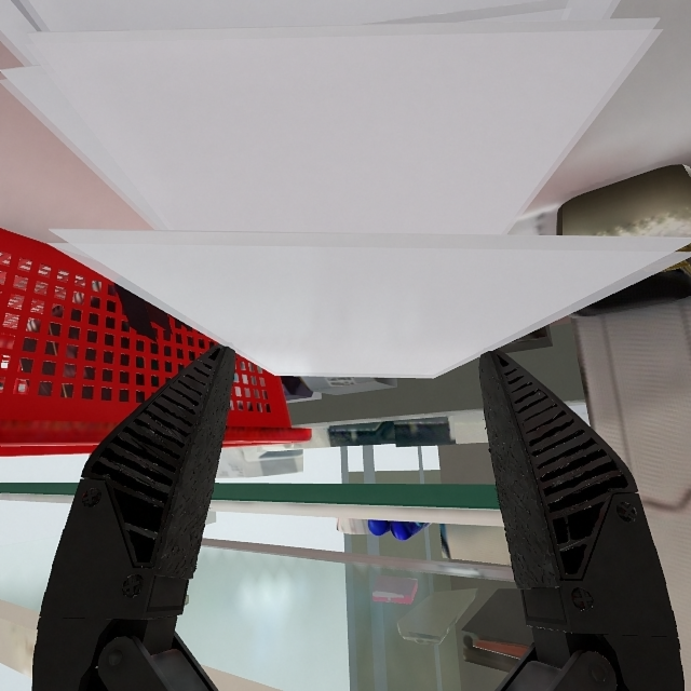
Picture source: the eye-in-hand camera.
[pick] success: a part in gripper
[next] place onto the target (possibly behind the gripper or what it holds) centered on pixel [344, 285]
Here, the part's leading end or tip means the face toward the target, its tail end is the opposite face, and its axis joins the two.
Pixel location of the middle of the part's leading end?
[357, 345]
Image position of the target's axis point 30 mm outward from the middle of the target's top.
[348, 371]
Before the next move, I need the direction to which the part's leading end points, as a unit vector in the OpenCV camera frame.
[0.02, -0.98, 0.17]
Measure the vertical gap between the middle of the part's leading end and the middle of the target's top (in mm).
20 mm
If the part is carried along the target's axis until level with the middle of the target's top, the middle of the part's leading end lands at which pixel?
[354, 291]
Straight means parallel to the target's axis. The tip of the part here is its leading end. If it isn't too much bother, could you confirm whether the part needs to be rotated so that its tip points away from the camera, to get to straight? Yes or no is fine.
Yes
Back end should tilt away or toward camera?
toward
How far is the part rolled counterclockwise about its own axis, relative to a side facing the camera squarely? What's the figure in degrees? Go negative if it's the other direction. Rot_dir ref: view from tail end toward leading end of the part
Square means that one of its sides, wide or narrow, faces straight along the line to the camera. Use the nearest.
-1
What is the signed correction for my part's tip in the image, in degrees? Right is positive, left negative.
-4°
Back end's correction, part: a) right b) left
a
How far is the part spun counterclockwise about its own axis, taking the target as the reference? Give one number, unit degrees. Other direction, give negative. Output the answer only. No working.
+1
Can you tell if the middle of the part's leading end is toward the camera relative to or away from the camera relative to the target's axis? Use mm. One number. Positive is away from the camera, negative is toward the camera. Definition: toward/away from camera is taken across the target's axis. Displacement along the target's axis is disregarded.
+6
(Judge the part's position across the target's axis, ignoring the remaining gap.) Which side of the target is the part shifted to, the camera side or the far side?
The far side, 6 mm.
